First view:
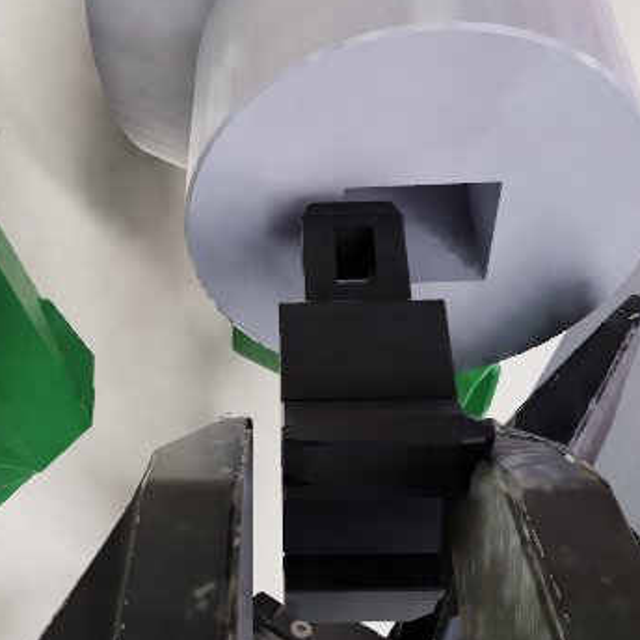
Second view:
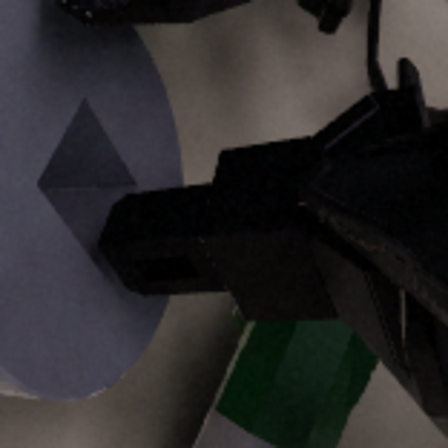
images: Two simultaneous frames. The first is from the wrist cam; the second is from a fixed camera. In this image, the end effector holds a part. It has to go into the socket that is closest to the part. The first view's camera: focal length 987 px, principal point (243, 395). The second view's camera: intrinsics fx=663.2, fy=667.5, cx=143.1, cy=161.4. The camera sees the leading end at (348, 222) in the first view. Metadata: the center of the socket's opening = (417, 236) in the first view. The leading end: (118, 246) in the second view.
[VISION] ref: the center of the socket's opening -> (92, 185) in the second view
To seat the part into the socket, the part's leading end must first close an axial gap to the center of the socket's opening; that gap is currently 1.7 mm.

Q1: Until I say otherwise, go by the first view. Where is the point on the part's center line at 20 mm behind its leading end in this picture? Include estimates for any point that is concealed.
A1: (358, 355)
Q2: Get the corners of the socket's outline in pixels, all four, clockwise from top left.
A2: (343, 187), (502, 181), (485, 280), (342, 285)
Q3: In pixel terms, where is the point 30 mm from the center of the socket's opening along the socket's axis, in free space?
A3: (440, 426)
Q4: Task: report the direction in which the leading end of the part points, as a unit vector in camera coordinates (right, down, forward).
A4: [0.00, -0.85, 0.53]
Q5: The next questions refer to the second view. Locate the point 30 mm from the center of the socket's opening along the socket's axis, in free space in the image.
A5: (291, 173)
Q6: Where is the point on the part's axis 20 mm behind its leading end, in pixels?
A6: (245, 234)
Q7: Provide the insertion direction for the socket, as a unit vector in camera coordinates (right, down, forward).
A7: [-0.86, 0.07, 0.50]
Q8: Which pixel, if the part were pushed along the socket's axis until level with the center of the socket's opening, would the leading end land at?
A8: (108, 246)
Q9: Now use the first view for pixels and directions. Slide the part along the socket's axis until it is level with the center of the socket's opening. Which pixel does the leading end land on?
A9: (348, 213)
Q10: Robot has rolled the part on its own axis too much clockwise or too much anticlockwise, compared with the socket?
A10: clockwise
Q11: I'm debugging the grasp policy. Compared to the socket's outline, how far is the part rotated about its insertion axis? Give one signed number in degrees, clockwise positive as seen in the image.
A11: 2°
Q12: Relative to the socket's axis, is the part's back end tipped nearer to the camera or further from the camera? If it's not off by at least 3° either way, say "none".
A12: further
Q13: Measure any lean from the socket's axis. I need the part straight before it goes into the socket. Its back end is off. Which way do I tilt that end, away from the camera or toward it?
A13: Toward the camera.
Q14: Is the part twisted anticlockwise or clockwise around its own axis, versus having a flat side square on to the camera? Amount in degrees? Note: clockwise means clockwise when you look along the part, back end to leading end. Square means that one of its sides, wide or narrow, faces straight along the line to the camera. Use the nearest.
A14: 6° clockwise
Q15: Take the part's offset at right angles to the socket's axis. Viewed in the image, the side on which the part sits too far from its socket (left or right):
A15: Left
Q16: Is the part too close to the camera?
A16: Yes.
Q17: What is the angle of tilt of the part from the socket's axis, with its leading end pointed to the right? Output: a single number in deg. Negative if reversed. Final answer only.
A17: 0
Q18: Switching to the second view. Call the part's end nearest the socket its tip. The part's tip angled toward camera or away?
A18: toward
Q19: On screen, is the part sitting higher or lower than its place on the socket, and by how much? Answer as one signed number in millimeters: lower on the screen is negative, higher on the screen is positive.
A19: -9.2 mm
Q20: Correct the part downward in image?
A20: No
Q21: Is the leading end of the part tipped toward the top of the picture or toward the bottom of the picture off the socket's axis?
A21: down
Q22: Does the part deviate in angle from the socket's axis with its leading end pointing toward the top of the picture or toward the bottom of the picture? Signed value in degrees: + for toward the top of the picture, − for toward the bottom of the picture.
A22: -4
